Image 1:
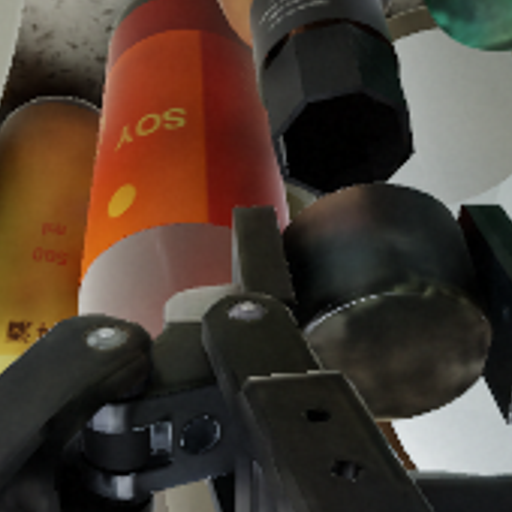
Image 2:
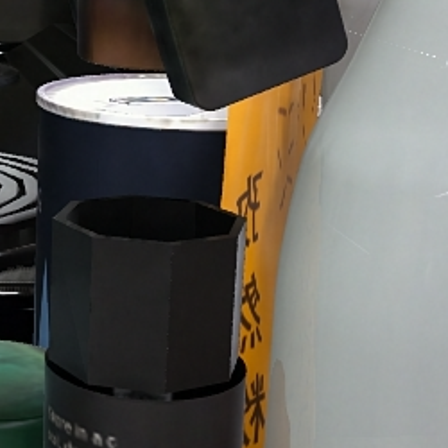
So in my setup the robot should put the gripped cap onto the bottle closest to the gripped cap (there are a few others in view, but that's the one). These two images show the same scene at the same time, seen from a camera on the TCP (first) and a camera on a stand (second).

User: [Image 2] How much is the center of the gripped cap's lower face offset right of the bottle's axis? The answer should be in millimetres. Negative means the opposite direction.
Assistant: 5.5
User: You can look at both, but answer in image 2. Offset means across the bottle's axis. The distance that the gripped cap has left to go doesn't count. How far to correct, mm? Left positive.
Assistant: 5.5 mm
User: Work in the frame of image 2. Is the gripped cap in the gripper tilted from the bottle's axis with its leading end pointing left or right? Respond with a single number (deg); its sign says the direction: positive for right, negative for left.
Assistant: 1
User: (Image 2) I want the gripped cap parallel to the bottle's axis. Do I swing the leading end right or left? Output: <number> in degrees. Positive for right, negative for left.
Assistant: -1
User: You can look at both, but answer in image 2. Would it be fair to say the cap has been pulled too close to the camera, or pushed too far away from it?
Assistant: pushed
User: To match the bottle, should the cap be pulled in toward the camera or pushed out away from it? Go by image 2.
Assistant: Pulled in
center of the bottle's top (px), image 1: (343, 144)
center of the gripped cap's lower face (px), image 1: (367, 255)
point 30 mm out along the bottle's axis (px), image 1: (367, 254)
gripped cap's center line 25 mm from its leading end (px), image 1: (390, 362)
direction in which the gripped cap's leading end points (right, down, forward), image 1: [-0.02, -0.65, 0.76]
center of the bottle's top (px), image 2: (148, 218)
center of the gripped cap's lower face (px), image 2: (195, 55)
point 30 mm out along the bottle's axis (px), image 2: (158, 12)
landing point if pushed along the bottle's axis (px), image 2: (187, 213)
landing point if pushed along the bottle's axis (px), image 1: (349, 171)
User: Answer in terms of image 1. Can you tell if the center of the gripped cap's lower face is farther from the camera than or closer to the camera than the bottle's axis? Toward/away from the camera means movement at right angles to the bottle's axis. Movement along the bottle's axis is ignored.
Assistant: farther
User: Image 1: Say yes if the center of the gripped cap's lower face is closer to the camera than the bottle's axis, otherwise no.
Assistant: no
